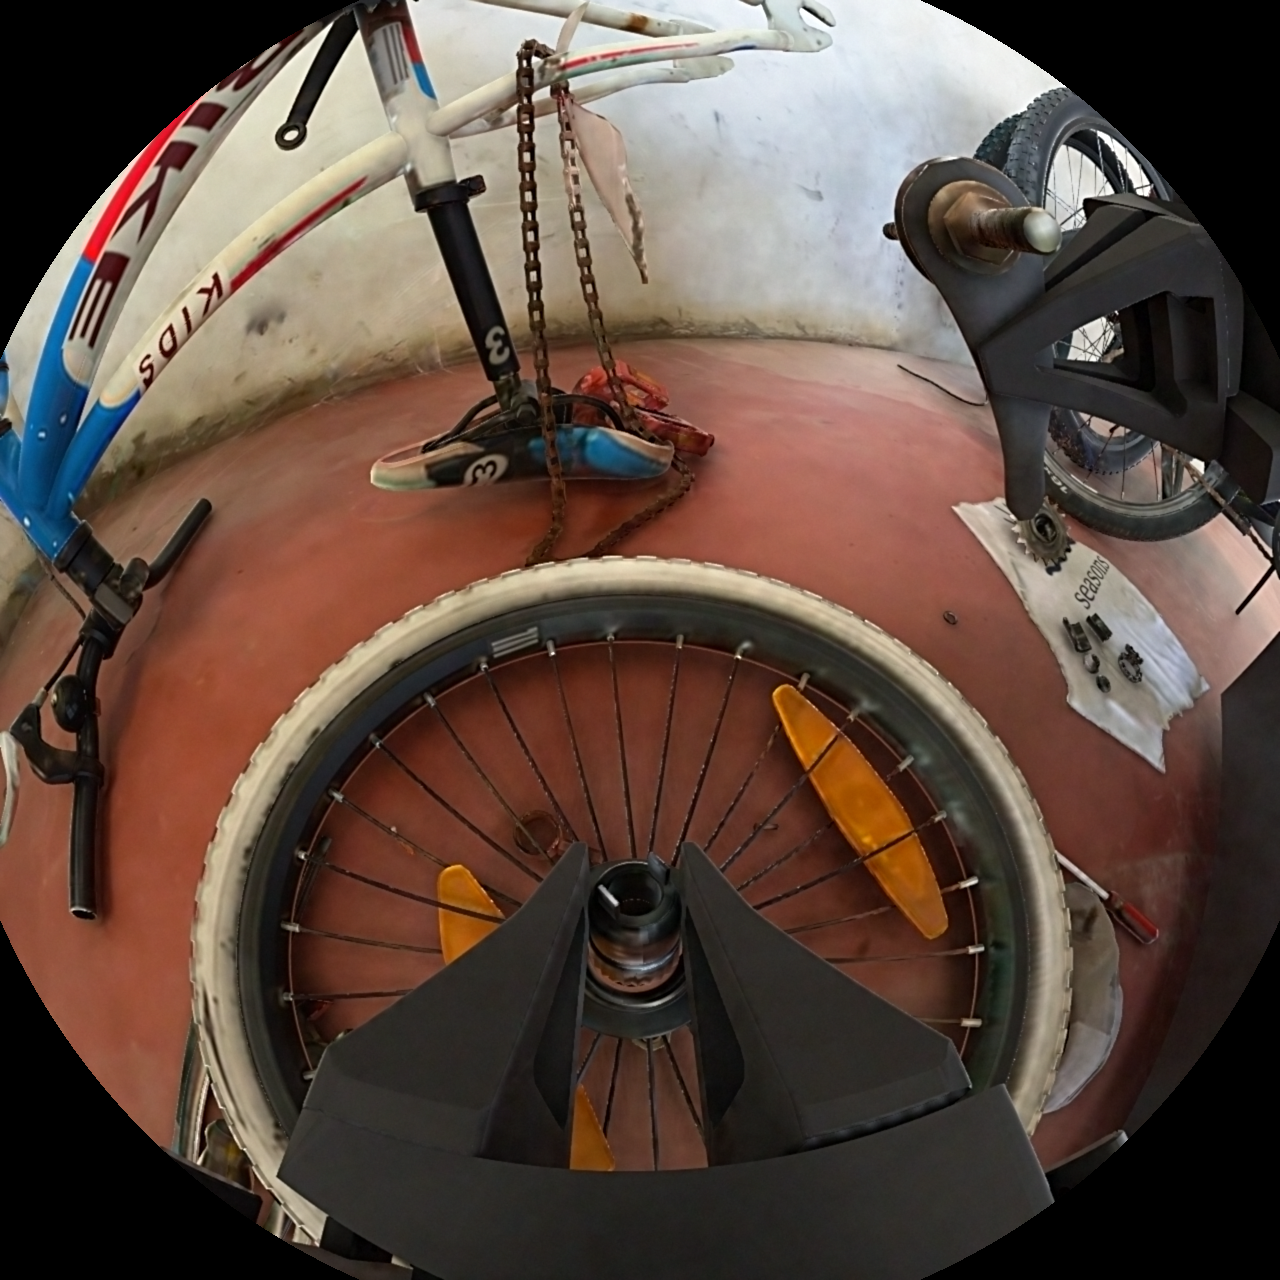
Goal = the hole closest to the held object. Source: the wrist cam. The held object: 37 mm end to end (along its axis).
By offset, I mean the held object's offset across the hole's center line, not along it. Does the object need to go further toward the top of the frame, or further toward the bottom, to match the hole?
Further toward the top
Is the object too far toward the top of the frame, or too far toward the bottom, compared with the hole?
Too far toward the bottom
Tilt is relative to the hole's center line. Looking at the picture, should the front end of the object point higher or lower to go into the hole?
higher
